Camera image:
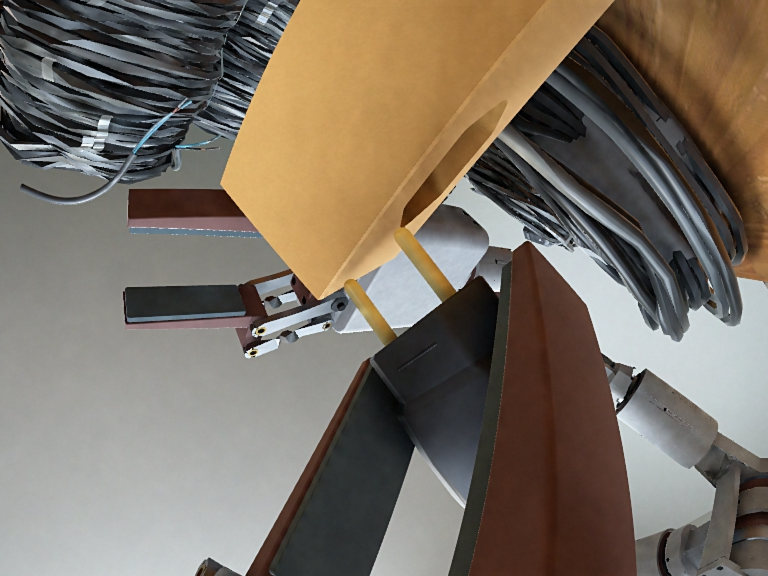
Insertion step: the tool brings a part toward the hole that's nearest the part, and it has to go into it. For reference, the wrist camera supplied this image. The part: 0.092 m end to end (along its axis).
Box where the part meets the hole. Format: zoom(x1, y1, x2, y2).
zoom(60, 0, 520, 460)
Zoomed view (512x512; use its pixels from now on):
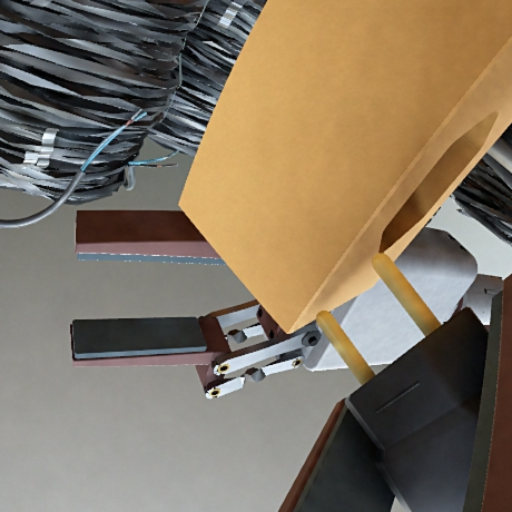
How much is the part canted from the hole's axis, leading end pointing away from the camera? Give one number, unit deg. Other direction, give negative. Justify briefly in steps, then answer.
If it were straight, the part would be seen about 78° from end-on
It's seen about 76° from end-on
Its tail end leans 78 - 76 = 2° toward the camera, so its leading end points away from the camera
Answer: 2
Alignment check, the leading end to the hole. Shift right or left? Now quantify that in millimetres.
Right, 27.9 mm
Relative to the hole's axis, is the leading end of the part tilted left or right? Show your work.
Leading end at [346, 285]
30 mm back along its center line: [434, 405]
If it were straight, that would be at [447, 393]
The difference has a component of 15.6 px left
At about 4.94 px/mm, that's 15.6 / 4.94 = 3.2 mm
Its tail end leans asin(3.2 / 30) = 6° that way, so its leading end points right
Answer: Right
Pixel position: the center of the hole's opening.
[435, 186]
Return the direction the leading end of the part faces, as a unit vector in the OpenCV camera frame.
[-0.59, -0.79, 0.16]
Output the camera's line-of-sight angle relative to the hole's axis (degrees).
77°
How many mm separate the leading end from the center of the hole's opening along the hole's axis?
2.3 mm
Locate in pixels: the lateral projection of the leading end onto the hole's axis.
[443, 193]
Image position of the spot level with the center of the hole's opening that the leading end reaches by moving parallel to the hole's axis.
[338, 277]
